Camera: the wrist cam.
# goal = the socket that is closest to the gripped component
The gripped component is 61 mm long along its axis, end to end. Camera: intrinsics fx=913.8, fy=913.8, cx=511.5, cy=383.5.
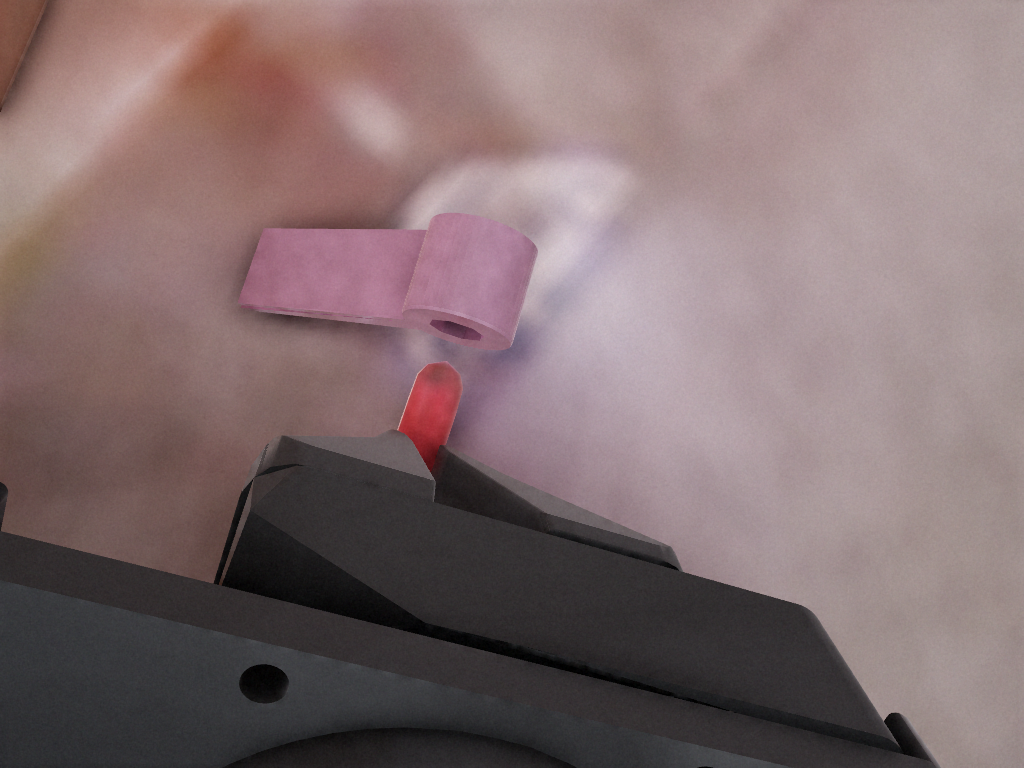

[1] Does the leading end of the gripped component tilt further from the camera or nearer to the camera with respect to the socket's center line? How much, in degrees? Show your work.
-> Leading end at (446, 360)
10 mm back along its center line: (430, 409)
If it were straight, that would be at (431, 409)
The difference has a component of 2.0 px further from the camera
At about 0.79 px/mm, that's 2.0 / 0.79 = 2.5 mm
Its back end leans asin(2.5 / 10) = 14° that way, so its leading end points nearer to the camera
Answer: 14° nearer
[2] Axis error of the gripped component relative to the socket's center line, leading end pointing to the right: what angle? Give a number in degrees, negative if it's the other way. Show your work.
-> Leading end at (446, 360)
10 mm back along its center line: (430, 409)
If it were straight, that would be at (431, 409)
The difference has a component of 0.7 px to the left
At about 5.2 px/mm, that's 0.7 / 5.2 = 0.1 mm
Its back end leans asin(0.1 / 10) = 1° that way, so its leading end points to the right
Answer: 1
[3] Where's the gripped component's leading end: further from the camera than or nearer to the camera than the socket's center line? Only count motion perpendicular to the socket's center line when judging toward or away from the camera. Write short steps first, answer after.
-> Leading end at (446, 360), socket at (456, 330)
Gap along the axis ≈ 5.4 mm
Pushed straight in, it lands at (453, 334)
Its miss has a component of 4.9 px further from the camera
Scale that way ≈ 1.23 px/mm
Offset = 4.9 / 1.23 = 4.0 mm
Answer: further
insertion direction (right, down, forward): [0.26, -0.94, 0.20]
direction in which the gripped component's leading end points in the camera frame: [0.30, -0.95, -0.05]
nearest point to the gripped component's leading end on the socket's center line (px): (448, 357)
